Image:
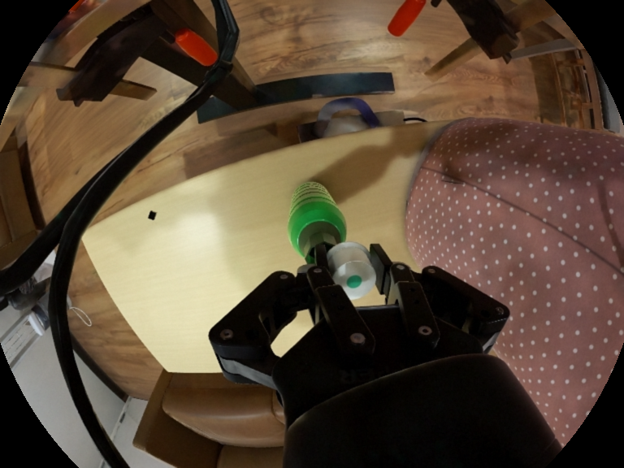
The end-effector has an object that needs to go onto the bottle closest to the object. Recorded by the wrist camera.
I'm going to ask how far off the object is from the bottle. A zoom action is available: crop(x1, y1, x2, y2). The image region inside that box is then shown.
crop(280, 180, 400, 300)
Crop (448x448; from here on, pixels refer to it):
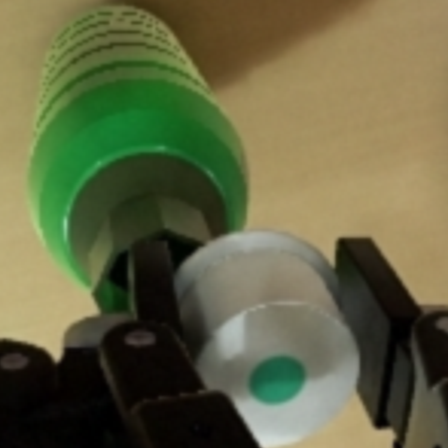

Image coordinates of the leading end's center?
[251, 312]

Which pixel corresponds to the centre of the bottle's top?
[162, 294]

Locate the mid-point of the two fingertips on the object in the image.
[248, 284]

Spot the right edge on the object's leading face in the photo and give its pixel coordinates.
[339, 283]

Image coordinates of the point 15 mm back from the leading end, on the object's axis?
[267, 354]

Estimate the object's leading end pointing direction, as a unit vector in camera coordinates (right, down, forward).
[-0.06, -0.38, 0.92]

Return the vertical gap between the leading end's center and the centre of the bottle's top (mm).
14.7

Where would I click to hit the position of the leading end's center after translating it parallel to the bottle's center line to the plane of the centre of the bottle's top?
[237, 279]

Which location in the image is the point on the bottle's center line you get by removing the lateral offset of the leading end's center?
[170, 329]
